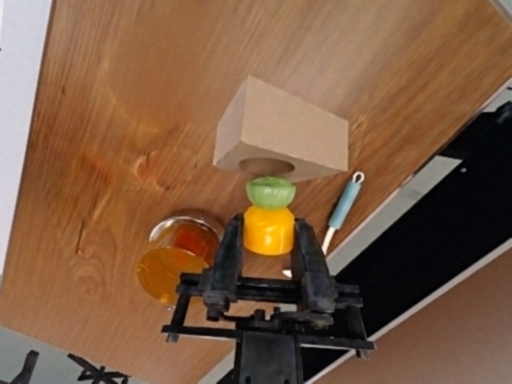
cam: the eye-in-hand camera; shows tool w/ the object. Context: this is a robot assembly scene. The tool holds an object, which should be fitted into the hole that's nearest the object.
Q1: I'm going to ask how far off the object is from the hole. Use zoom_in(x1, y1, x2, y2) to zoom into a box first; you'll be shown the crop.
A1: zoom_in(200, 150, 350, 300)
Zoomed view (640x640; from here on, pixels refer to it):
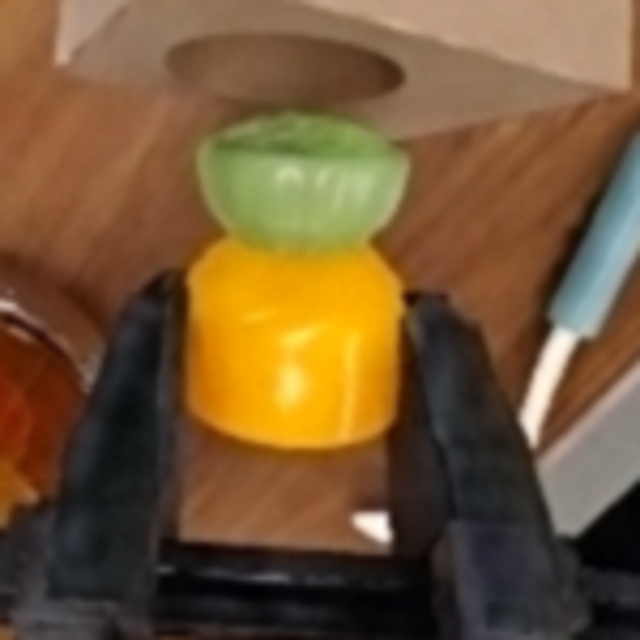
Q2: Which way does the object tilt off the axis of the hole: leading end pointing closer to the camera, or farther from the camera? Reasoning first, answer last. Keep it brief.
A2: If it were straight, the object would be seen about 77° from end-on
It's seen about 96° from end-on
Its rear end leans 96 - 77 = 19° farther from the camera, so its leading end points closer to the camera
=> closer
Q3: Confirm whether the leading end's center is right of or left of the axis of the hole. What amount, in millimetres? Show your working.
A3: Leading end at (309, 114), hole at (282, 73)
Gap along the axis ≈ 6.2 mm
Pushed straight in, it lands at (312, 75)
Its miss has a component of 29.8 px right
Scale that way ≈ 6.36 px/mm
Offset = 29.8 / 6.36 = 4.7 mm
=> right, 4.7 mm
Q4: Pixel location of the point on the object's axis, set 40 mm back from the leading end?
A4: (289, 353)
